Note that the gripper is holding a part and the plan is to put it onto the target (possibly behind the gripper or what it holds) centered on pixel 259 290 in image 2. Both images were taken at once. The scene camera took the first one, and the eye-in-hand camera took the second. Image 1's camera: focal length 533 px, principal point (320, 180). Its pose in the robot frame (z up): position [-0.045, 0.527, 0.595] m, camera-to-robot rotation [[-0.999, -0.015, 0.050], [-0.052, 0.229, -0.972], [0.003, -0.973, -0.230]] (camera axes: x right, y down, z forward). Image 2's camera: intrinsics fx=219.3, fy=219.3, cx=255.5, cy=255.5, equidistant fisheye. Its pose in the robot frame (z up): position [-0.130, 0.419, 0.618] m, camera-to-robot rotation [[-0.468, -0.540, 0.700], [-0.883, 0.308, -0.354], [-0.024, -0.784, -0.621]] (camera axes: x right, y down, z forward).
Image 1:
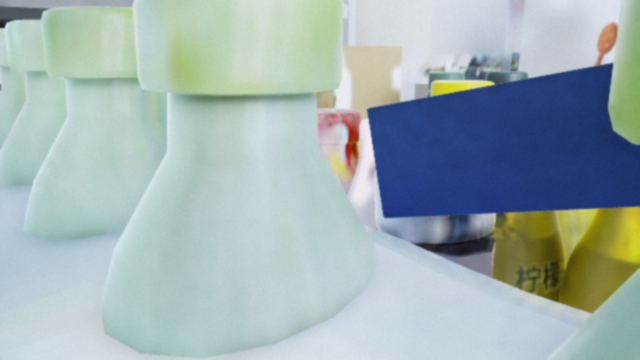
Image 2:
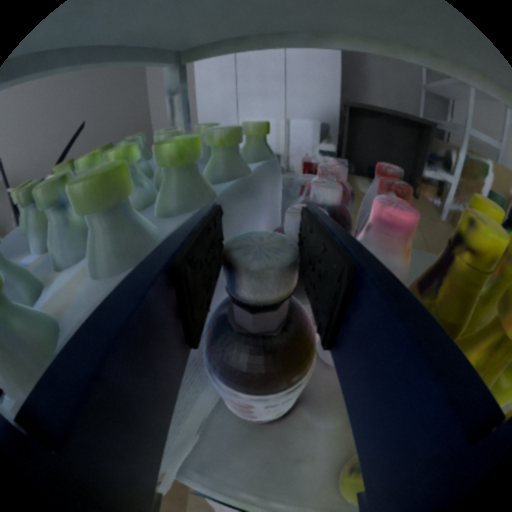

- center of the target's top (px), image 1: (446, 239)
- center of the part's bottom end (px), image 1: (434, 228)
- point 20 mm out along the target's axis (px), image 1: (450, 166)
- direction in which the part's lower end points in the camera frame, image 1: [0.06, 0.98, 0.17]
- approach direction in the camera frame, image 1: [0.00, 0.97, 0.23]
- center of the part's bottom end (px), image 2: (260, 281)
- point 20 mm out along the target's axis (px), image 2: (258, 255)
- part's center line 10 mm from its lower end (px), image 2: (260, 262)
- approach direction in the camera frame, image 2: [0.02, 0.78, 0.62]
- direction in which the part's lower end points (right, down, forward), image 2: [0.01, 0.83, 0.55]
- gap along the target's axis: 0.23 cm
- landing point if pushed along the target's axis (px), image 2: (260, 284)
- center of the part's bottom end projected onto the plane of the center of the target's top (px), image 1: (434, 236)
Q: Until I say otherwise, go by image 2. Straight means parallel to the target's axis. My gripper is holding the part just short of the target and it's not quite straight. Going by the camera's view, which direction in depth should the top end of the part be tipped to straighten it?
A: Toward the camera
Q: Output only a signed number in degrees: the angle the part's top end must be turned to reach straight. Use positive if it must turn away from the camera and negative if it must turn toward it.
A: -4.8
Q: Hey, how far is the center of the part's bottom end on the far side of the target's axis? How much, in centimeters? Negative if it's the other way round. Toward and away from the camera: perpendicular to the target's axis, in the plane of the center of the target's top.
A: 0.36
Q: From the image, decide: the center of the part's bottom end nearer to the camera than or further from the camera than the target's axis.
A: further
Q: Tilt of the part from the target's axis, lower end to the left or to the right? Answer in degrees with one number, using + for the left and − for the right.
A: 1.0
